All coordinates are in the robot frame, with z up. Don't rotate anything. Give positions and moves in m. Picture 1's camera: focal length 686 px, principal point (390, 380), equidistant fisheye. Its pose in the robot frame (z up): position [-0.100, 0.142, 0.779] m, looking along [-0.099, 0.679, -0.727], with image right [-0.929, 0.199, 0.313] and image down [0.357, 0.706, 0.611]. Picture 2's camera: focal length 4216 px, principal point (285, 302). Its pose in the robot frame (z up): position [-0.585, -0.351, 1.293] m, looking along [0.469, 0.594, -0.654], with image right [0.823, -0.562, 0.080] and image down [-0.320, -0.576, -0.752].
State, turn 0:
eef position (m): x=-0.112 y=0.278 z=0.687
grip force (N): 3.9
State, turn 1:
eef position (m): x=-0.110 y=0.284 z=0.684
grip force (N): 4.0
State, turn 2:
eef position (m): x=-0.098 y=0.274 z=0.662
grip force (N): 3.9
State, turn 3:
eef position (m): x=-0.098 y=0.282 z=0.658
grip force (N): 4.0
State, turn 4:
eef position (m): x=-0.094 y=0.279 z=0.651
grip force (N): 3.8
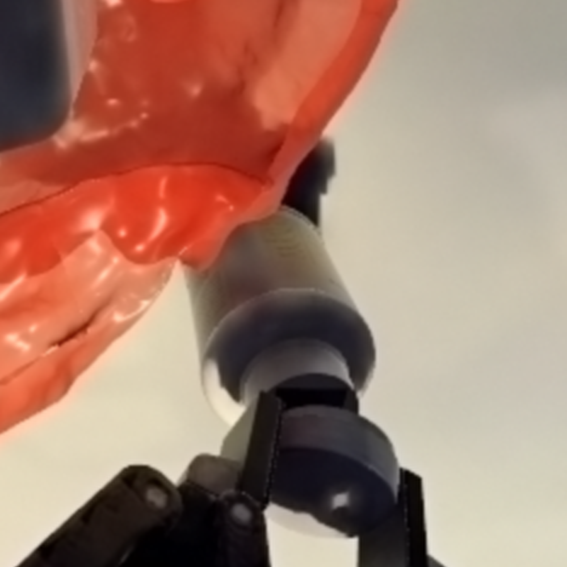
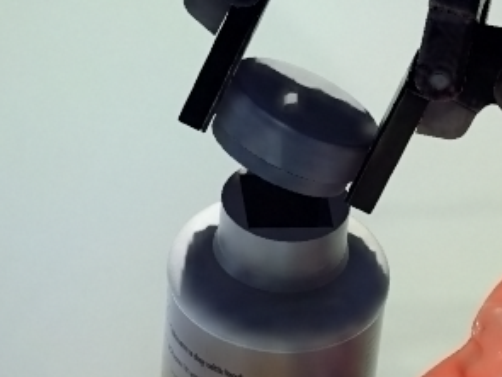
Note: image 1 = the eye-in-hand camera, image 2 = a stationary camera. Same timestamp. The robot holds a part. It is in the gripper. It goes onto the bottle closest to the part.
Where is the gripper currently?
x=-0.094 y=0.279 z=0.651
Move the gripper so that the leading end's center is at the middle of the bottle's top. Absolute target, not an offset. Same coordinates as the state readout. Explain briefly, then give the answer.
Now at x=-0.094 y=0.279 z=0.651
Move by x=0.003 y=-0.001 z=-0.015
x: -0.094 + 0.003 = -0.091
y: 0.279 - 0.001 = 0.278
z: 0.651 - 0.015 = 0.636
Answer: x=-0.091 y=0.278 z=0.636
